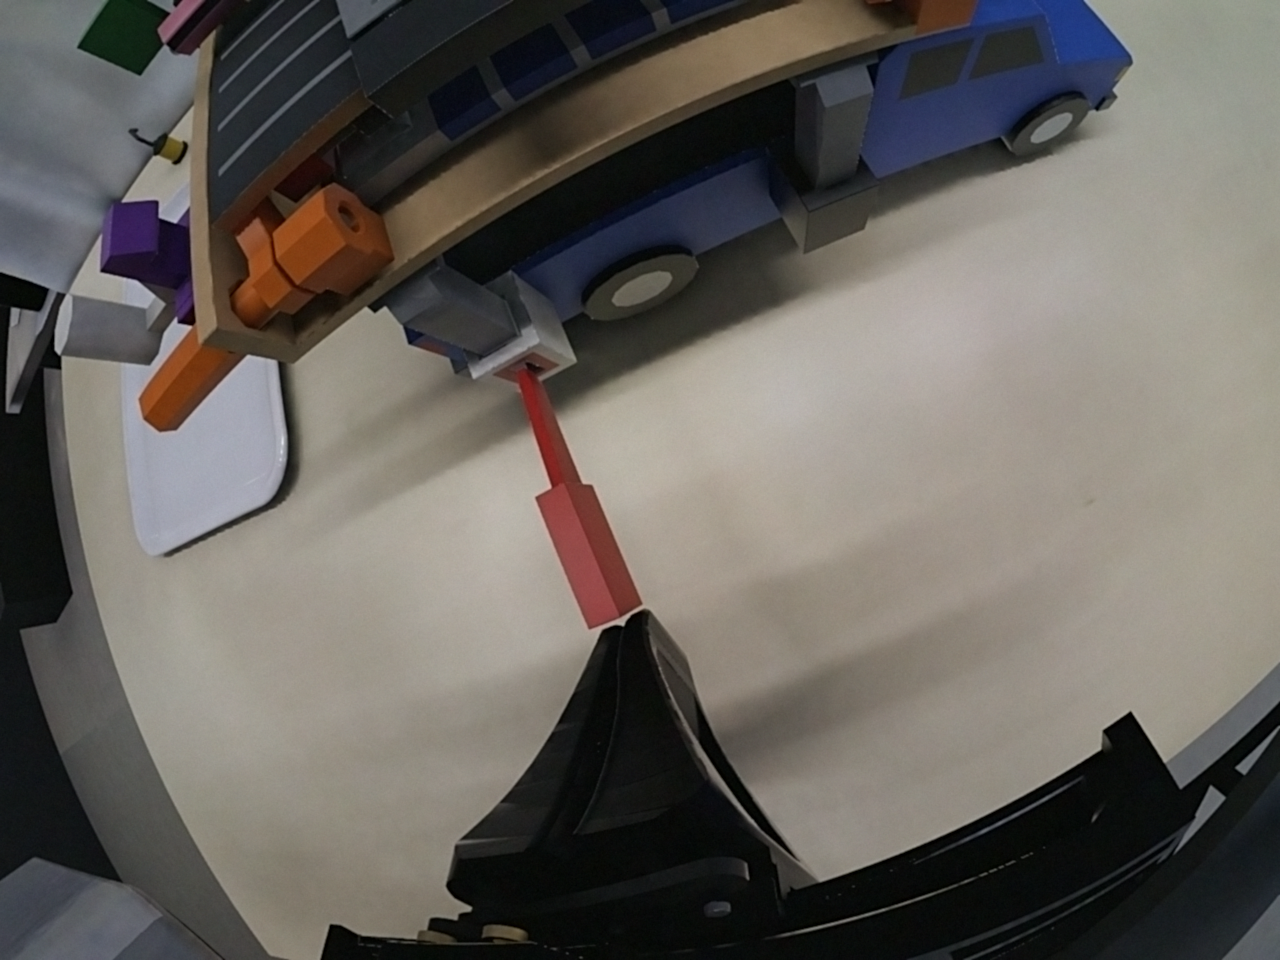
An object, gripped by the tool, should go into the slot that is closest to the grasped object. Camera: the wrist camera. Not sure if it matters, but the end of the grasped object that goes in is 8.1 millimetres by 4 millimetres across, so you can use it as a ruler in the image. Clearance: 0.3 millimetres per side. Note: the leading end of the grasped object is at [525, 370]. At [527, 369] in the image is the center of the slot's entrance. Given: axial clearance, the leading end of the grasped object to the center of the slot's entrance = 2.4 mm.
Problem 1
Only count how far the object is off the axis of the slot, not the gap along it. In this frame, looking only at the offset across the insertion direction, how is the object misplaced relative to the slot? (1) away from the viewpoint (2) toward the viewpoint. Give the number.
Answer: 2
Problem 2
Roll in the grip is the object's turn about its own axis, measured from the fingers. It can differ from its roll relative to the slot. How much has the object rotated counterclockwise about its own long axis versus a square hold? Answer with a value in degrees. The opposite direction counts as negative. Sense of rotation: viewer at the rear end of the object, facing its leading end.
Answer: 1
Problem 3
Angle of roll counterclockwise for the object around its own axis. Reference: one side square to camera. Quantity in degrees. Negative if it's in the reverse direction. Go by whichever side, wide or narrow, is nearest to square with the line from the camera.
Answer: 22
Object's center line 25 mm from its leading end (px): [556, 449]
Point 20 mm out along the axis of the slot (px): [550, 430]
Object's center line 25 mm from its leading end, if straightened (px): [556, 451]
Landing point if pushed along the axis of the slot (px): [522, 363]
